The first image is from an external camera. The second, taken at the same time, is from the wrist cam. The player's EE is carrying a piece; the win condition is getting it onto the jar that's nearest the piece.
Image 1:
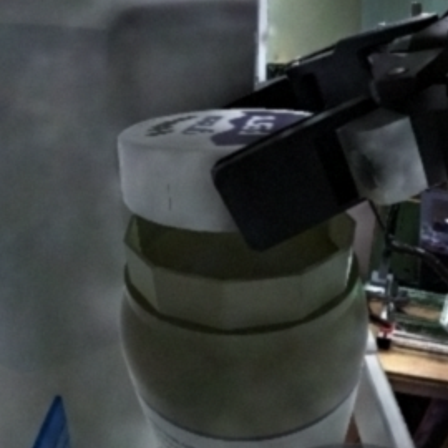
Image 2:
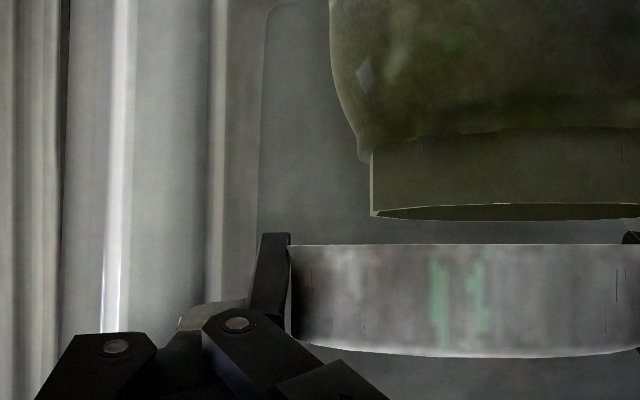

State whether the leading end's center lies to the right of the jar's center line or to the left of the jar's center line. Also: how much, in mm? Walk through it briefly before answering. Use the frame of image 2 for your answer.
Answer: Leading end at [459, 244], jar at [523, 215]
Gap along the axis ≈ 6.4 mm
Pushed straight on, it lands at [459, 214]
Its miss has a component of 64.0 px left
Scale that way ≈ 4.73 px/mm
Offset = 64.0 / 4.73 = 13.5 mm
=> 13.5 mm left

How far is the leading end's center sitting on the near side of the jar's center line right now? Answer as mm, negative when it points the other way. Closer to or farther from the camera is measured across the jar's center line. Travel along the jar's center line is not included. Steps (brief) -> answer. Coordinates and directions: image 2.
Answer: Image 2: leading end at [459, 244], jar at [523, 215]
Image 1: leading end at [240, 181], jar at [239, 217]
Let g be the gap along the axis, d the offset away from image 2's camera, and s the offset to the right in image 2
s ≈ -13.5 mm
In image 2 it looks 6.2 mm out along the axis: 1.0 g + 0.05 d = 6.2
In image 1 it looks 0.8 mm across the axis (right is positive): -0.95 d + 0.32 s = 0.8
Solving: g = 6.5 mm, d = -5.4 mm
=> +5.4
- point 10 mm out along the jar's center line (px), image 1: [238, 185]
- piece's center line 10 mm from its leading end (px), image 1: [240, 150]
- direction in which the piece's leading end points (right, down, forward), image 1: [-0.03, 0.90, 0.42]
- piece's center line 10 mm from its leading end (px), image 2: [460, 291]
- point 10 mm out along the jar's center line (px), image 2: [523, 261]
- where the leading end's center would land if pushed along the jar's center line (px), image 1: [241, 199]
